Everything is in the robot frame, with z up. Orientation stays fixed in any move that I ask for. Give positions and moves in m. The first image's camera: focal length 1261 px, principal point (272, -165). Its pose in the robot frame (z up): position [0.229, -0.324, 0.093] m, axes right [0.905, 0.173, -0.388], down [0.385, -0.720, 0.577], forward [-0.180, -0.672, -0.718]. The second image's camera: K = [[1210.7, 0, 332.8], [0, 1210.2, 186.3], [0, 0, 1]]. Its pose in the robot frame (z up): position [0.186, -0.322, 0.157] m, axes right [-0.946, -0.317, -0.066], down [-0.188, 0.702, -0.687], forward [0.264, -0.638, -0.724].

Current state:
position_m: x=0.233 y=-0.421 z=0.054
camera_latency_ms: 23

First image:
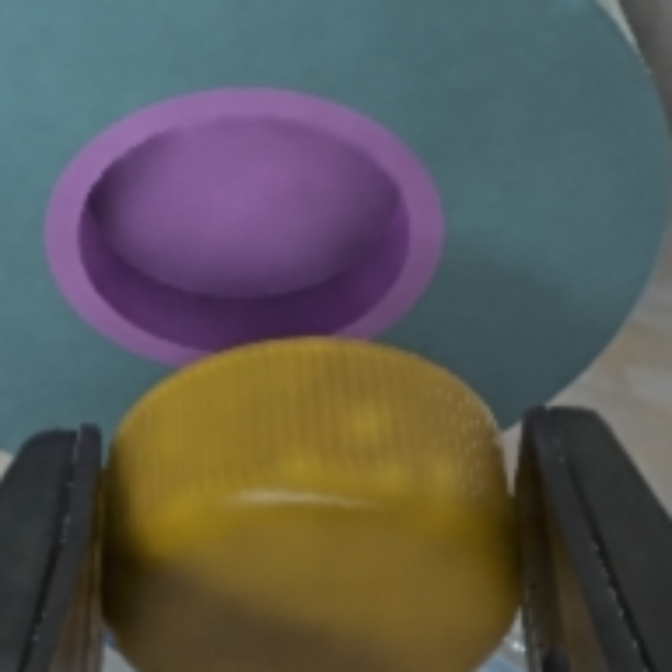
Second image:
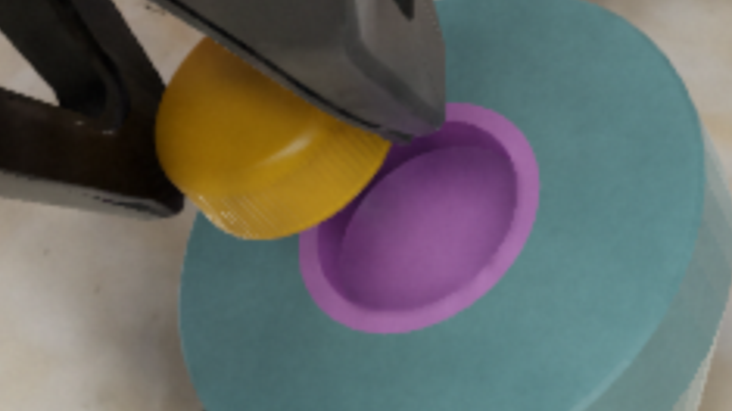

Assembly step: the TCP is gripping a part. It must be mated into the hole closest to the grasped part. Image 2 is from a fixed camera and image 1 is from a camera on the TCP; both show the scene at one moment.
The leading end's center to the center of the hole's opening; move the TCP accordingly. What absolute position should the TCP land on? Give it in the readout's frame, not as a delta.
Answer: x=0.221 y=-0.430 z=0.034

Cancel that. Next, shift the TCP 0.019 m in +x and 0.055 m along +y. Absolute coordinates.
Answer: x=0.252 y=-0.366 z=0.054
